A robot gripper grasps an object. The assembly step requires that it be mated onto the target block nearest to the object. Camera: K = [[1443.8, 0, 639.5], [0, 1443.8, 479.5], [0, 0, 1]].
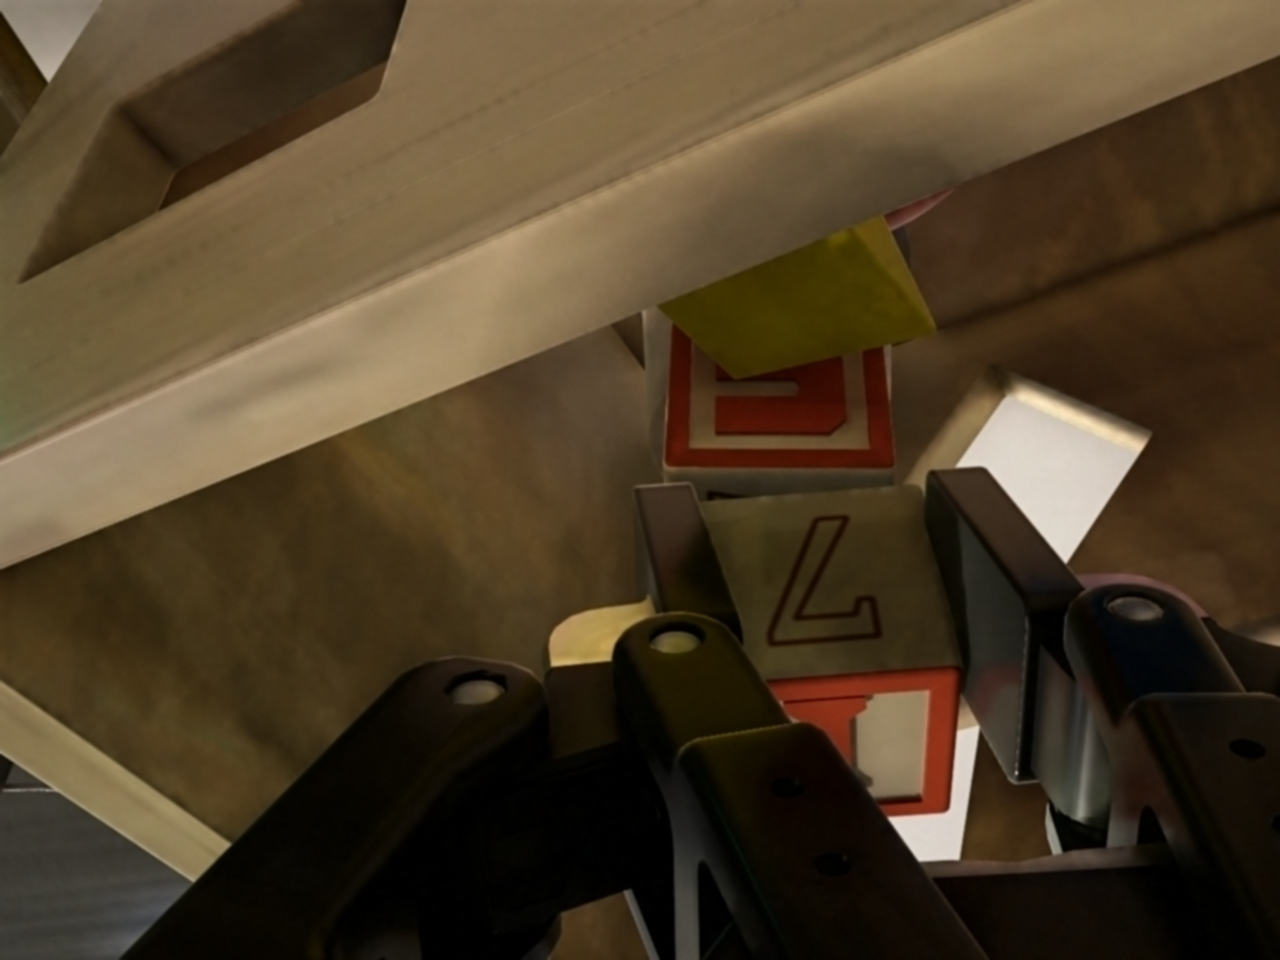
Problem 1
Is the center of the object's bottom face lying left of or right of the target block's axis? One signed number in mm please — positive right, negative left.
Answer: 3.8
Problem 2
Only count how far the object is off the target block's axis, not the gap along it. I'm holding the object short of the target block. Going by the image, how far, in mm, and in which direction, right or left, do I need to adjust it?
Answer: 3.8 mm, left
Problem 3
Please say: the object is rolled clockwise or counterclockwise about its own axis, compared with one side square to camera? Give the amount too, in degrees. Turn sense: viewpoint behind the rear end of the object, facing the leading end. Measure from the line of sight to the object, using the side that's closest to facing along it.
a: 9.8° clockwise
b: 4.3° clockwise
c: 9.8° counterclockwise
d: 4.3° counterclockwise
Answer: b
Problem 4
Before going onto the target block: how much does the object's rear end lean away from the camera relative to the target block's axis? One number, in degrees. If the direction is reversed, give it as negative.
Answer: -1.4
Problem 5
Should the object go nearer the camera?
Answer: Yes
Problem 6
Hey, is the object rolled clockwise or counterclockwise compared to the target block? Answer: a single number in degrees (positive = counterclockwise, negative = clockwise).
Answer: 2.9
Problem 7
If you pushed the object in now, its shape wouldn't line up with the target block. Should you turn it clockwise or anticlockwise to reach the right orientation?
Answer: Turn it clockwise.
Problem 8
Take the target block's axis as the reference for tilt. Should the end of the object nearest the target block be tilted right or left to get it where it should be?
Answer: right
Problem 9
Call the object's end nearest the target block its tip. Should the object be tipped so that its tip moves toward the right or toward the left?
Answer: Its tip should move toward the right.
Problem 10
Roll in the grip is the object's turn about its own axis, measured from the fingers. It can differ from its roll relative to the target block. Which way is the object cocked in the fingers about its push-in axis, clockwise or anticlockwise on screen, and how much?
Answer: anticlockwise, 5.8°
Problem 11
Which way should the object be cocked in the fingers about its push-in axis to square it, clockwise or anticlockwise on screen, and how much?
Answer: clockwise, 5.8°
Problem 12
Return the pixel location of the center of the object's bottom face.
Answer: (805, 568)
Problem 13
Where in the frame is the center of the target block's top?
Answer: (776, 544)
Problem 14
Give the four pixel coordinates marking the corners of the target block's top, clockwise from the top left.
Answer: (661, 464), (898, 465), (881, 616), (669, 614)
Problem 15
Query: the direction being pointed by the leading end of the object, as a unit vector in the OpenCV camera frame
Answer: [-0.02, -0.69, 0.72]
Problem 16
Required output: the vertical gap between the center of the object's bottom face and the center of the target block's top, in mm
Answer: 3.0 mm
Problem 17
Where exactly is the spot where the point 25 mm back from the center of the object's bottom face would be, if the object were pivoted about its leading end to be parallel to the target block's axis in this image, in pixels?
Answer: (811, 724)
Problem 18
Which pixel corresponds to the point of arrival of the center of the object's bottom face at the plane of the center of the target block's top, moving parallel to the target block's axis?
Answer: (804, 551)
